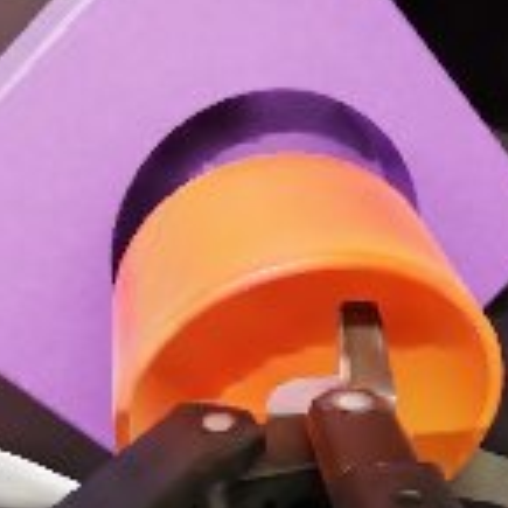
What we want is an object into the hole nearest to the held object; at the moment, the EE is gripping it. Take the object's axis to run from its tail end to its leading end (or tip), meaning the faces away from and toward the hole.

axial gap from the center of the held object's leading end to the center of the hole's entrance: 7.6 mm
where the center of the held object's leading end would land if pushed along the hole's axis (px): [261, 278]
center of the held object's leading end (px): [274, 292]
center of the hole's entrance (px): [273, 255]
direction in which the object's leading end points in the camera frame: [-0.18, -0.64, 0.75]
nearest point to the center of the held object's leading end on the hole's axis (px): [286, 269]
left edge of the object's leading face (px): [115, 299]
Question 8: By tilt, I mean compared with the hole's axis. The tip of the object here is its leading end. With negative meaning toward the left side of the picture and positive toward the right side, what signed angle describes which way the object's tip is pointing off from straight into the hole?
+7°
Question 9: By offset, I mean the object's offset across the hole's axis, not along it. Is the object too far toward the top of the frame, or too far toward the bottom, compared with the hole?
Too far toward the bottom
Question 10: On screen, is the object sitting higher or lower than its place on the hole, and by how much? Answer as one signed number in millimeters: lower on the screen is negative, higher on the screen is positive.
-4.2 mm
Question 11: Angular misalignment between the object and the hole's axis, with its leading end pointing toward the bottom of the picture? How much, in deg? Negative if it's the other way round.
-14
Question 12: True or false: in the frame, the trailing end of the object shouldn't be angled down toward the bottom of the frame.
True
